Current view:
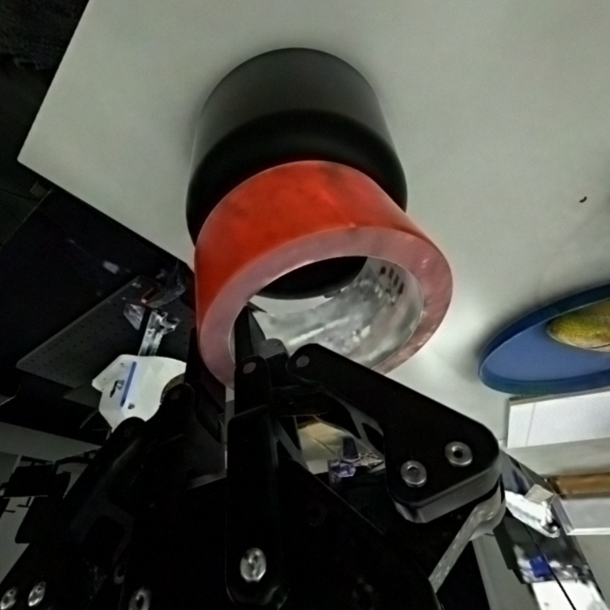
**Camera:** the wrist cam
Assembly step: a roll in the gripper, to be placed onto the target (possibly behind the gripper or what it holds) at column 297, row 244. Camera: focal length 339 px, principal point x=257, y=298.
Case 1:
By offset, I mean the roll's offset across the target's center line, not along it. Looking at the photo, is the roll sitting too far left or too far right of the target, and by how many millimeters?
Too far left, 1.1 mm

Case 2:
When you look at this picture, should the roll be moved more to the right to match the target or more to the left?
right

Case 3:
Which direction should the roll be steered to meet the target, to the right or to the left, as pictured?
It should be steered to the right.

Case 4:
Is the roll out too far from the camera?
No

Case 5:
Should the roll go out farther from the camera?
Yes

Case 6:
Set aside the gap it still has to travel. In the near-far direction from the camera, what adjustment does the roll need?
Move it farther from the camera.

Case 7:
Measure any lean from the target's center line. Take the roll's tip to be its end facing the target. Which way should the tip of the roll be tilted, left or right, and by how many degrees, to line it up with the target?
Right, 11 degrees

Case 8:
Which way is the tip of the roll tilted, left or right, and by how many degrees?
Left, 11 degrees

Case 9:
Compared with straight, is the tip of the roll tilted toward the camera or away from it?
The tip is tilted 6° away from the camera.

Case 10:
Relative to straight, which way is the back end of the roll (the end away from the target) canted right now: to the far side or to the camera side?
Camera side
